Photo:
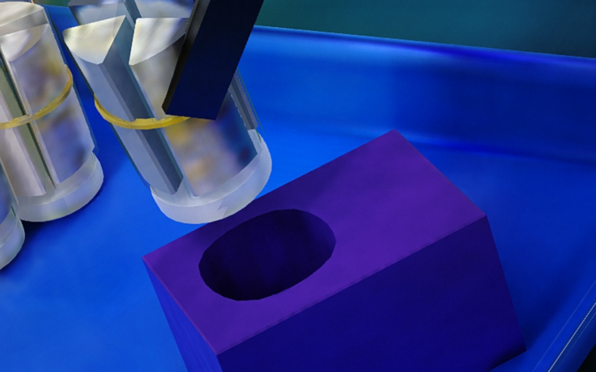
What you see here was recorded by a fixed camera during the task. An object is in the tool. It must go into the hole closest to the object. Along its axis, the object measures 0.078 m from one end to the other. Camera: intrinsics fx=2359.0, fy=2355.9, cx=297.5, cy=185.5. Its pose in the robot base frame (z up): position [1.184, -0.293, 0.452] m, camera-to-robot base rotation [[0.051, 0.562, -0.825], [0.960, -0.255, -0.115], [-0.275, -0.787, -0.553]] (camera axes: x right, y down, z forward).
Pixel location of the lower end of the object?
(215, 181)
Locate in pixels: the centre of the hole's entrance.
(266, 253)
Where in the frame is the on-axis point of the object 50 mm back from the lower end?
(154, 58)
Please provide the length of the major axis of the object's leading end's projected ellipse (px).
122 px
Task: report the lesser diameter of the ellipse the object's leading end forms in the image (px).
77 px
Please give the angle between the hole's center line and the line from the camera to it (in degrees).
55°
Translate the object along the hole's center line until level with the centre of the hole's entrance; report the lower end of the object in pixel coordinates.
(233, 230)
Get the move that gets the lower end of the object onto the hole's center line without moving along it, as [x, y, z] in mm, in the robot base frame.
[16.0, 9.8, 0.0]
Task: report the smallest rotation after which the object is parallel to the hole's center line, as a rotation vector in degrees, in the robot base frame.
[-3, -7, 0]
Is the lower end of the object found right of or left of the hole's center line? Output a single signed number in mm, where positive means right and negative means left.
-6.9
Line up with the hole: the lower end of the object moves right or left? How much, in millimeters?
Right, 6.9 mm
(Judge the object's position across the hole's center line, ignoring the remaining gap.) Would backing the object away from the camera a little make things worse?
Yes
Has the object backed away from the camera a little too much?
Yes
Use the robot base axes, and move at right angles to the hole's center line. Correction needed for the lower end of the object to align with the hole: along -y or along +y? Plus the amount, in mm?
+y, 9.8 mm
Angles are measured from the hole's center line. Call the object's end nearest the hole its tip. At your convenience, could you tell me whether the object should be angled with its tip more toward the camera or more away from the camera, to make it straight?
Toward
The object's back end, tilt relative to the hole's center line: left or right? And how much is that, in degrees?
Left, 4°
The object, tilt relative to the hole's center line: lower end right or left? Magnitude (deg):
Right, 4°
